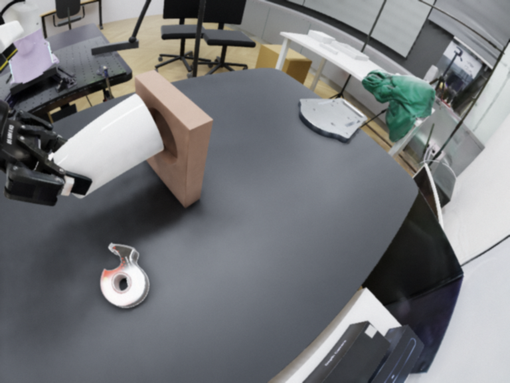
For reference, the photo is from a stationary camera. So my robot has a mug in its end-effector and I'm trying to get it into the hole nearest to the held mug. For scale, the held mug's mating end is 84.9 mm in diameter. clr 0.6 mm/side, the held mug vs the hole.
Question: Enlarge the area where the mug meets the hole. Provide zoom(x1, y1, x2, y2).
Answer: zoom(20, 0, 210, 190)
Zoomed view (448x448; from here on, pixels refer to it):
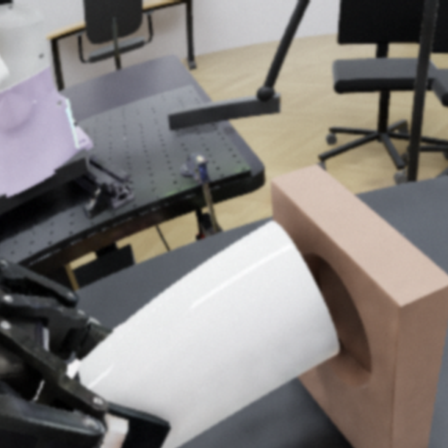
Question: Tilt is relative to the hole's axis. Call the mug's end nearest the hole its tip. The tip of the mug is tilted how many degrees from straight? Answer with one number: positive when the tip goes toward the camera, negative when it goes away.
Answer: +10°
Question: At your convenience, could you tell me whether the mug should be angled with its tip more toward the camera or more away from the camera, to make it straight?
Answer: Away
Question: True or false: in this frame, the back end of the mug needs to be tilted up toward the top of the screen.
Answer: True
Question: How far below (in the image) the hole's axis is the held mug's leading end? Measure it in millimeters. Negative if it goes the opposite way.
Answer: -24.9
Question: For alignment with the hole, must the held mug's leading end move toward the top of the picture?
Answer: No
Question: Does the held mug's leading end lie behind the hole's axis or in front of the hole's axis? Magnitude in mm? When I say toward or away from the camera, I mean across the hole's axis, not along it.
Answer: Unclear from this view: probably between 9.0 mm in front and 2.0 mm behind. I'd look again from closer, or from another side.
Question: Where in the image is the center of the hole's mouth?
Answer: (330, 322)
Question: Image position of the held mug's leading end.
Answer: (303, 287)
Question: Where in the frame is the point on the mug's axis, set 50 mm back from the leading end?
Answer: (226, 334)
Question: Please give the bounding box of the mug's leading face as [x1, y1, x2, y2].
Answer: [270, 220, 340, 352]
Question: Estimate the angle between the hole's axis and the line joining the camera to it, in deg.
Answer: 70°
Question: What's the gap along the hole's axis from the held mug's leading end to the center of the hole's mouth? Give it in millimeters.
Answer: 8.4 mm
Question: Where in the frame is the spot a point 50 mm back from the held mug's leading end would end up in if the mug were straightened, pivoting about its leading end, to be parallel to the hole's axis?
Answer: (224, 326)
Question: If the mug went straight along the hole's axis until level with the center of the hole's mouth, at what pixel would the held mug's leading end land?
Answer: (316, 282)
